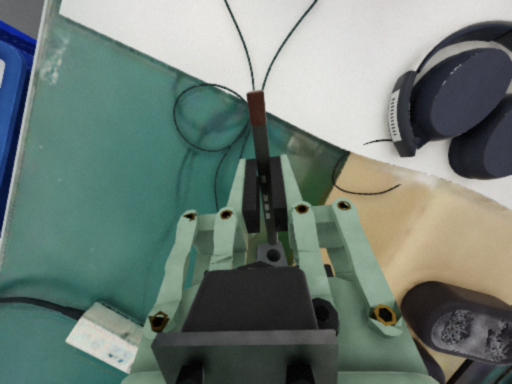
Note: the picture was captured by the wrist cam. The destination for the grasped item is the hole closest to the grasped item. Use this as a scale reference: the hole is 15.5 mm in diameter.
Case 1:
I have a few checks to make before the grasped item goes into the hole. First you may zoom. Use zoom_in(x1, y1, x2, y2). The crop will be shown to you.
zoom_in(220, 190, 320, 290)
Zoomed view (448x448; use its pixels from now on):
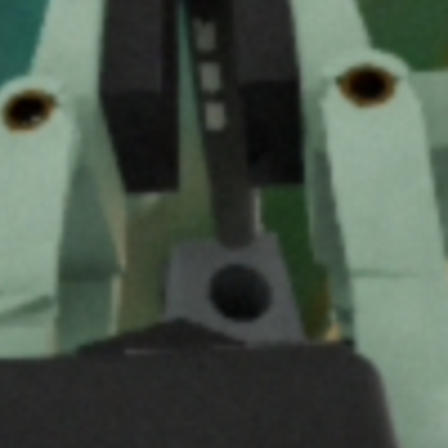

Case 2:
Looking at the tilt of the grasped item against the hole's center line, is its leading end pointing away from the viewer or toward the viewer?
Toward

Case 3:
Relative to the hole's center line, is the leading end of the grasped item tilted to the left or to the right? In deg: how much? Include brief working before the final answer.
Leading end at [237, 234]
50 mm back along its center line: [215, 54]
If it were straight, that would be at [271, 75]
The difference has a component of 59.4 px to the left
At about 5.34 px/mm, that's 59.4 / 5.34 = 11.1 mm
Its tail end leans asin(11.1 / 50) = 13° that way, so its leading end points to the right
Final answer: Right, 13°
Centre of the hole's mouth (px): [240, 292]
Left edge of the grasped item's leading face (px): [214, 231]
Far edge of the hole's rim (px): [245, 265]
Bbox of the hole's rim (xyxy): [208, 264, 271, 321]
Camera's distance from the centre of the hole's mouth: 22.3 cm
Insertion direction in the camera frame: [-0.07, 0.75, 0.65]
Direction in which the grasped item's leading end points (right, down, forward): [0.13, 0.83, 0.55]
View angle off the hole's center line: 33°
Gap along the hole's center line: 23.3 mm
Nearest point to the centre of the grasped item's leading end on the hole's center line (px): [253, 235]
